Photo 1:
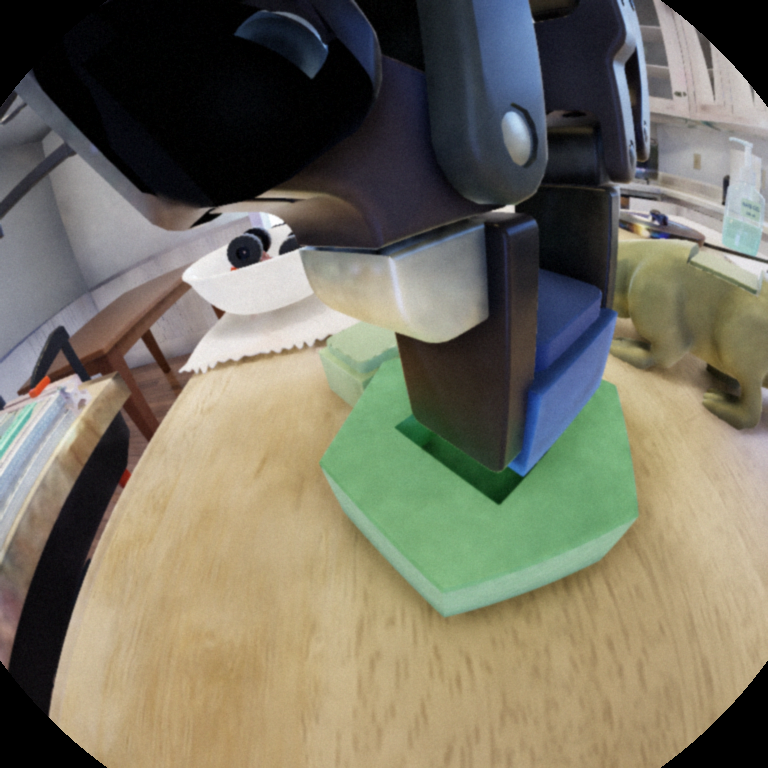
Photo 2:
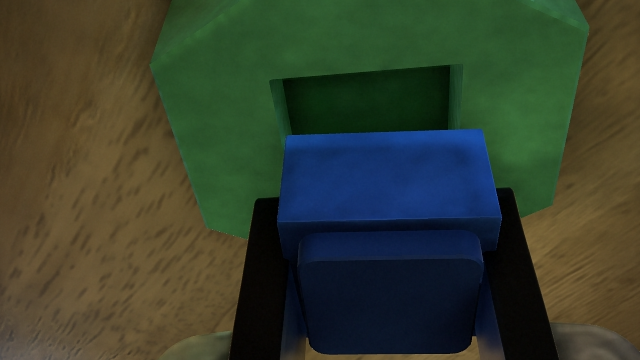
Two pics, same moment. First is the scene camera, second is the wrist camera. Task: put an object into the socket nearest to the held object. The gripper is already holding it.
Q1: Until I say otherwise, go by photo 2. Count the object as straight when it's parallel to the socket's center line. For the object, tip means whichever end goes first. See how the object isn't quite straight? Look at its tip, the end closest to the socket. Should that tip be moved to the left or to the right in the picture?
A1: Left
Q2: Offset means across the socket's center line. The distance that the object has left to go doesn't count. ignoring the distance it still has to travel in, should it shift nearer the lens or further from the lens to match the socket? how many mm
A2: nearer the lens, 3.8 mm
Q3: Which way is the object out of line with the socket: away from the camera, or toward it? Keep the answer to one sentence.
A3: It is out of line away from the camera.
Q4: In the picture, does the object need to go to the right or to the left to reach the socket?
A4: It needs to go to the left.
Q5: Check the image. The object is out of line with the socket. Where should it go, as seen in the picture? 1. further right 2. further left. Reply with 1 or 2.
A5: 2
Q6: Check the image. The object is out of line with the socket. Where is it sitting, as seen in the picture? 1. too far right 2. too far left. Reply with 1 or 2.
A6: 1
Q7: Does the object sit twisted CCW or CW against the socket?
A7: It sits twisted 2° CW.
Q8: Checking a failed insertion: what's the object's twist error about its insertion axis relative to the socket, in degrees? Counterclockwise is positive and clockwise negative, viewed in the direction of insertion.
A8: -2°
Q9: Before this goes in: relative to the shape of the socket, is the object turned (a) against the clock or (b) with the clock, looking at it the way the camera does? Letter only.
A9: b
